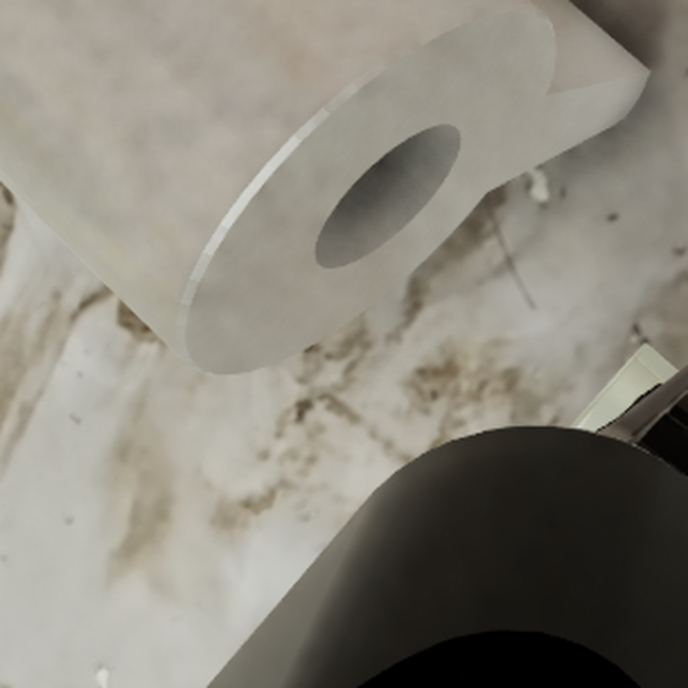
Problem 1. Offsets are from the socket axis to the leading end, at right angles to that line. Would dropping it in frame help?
No
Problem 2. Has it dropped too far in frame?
Yes
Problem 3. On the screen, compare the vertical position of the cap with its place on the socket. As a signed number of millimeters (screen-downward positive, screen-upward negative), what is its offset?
+1.5 mm
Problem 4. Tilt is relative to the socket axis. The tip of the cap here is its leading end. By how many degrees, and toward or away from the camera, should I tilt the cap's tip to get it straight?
8 degrees, away from the camera.
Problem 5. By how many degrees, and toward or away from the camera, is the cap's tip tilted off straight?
8 degrees, toward the camera.
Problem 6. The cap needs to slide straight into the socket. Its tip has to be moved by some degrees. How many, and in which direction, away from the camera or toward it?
8 degrees, away from the camera.
